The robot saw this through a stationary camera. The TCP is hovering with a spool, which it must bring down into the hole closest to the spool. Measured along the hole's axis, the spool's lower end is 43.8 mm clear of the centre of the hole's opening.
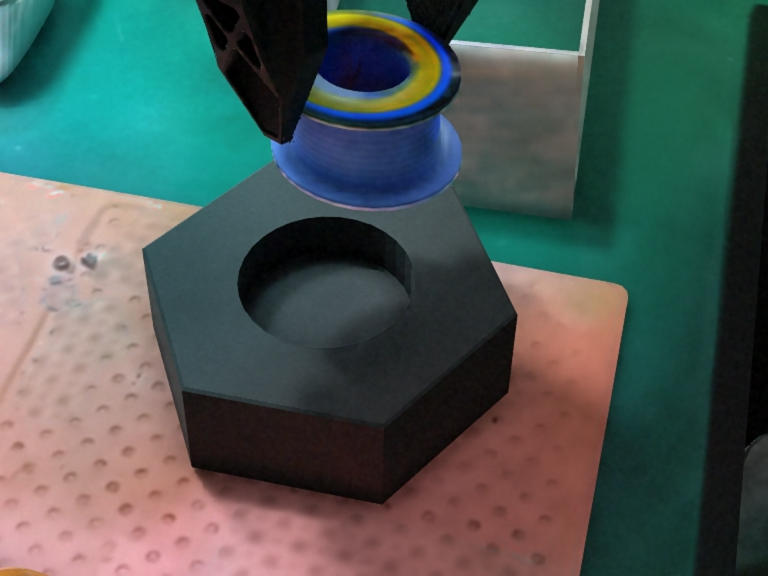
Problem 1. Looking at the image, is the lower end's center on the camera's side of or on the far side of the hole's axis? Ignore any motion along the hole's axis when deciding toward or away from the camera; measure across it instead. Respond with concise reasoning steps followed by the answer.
Lower end at (366, 149), hole at (326, 279)
Gap along the axis ≈ 43.8 mm
Pushed straight in, it lands at (365, 284)
Its miss has a component of 4.9 px towards the camera
Scale that way ≈ 2.98 px/mm
Offset = 4.9 / 2.98 = 1.6 mm
Answer: Camera's side

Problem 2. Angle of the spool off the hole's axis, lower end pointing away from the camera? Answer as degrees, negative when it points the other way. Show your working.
If it were straight, the spool would be seen about 48° from end-on
It's seen about 54° from end-on
Its top leans 54 - 48 = 6° away from the camera, so its lower end points towards the camera
Answer: -6

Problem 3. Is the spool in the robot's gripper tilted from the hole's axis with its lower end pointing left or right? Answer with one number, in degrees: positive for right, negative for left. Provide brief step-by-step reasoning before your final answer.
Lower end at (366, 149)
20 mm back along its center line: (374, 74)
If it were straight, that would be at (367, 79)
The difference has a component of 7.2 px right
At about 4.68 px/mm, that's 7.2 / 4.68 = 1.5 mm
Its top leans asin(1.5 / 20) = 4° that way, so its lower end points left
Answer: -4
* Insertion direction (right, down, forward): [-0.02, 0.68, 0.73]
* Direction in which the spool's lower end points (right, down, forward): [-0.09, 0.74, 0.66]
